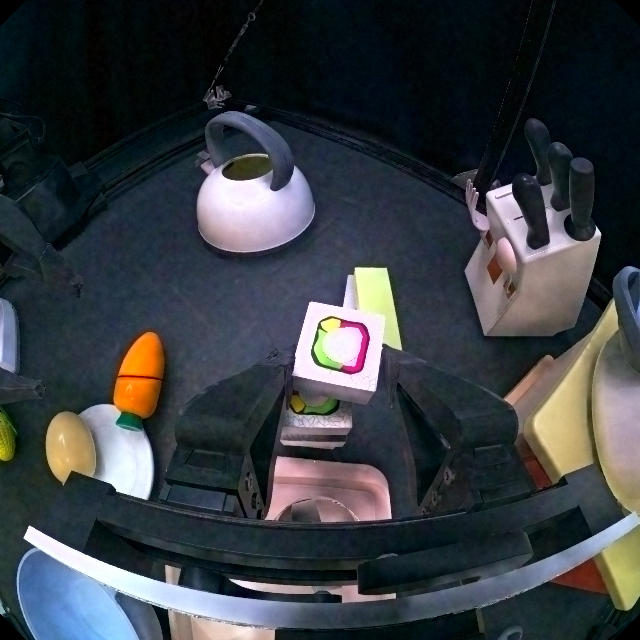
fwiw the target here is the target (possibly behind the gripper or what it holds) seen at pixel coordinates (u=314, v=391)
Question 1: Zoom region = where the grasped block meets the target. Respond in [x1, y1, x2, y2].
[230, 290, 410, 470]
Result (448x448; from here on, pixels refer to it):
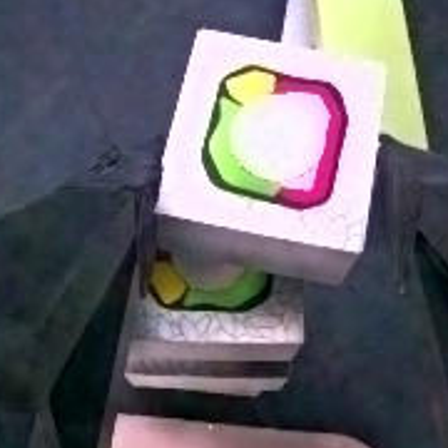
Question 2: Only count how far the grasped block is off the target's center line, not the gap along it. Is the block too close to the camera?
No.
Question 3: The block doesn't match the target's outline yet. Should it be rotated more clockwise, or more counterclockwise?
It should be rotated more counterclockwise.
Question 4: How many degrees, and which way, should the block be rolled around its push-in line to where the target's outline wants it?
11.0° counterclockwise.
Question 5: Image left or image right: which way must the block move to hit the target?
Image left
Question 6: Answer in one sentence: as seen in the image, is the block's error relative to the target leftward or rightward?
Its error is rightward.
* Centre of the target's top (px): (210, 253)
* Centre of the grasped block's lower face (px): (266, 182)
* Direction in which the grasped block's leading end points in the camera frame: [-0.02, 0.50, 0.87]
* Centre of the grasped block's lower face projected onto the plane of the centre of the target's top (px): (265, 189)
